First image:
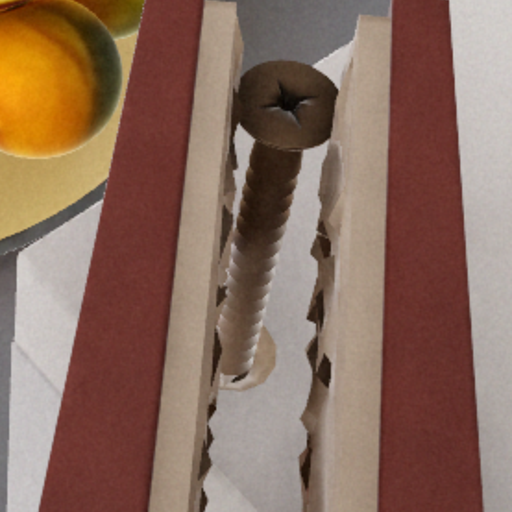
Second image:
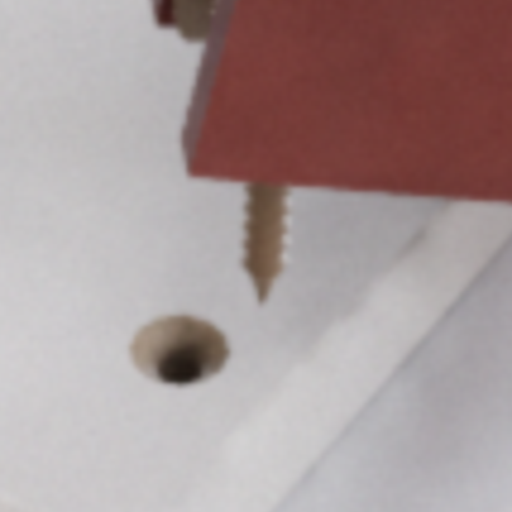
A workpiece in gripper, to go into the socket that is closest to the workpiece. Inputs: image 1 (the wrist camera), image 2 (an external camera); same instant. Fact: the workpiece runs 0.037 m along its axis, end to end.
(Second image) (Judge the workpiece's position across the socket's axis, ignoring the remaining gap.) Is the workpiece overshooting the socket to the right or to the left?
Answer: right
